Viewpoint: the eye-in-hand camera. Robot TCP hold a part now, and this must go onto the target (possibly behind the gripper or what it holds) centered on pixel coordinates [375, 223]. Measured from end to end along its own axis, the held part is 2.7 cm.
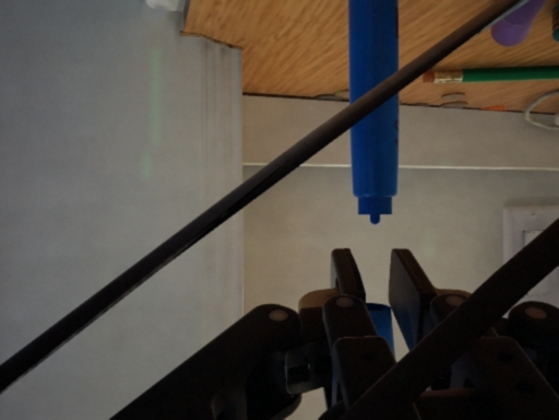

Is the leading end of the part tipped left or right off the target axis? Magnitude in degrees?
0 degrees
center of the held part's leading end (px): (370, 306)
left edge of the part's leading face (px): (349, 306)
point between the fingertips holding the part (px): (368, 274)
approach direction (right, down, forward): [-0.01, -1.00, 0.01]
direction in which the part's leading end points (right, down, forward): [-0.01, -1.00, 0.00]
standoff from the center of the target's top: 29.6 mm
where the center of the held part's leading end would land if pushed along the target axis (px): (369, 224)
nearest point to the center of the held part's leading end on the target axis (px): (375, 304)
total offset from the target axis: 4.2 mm
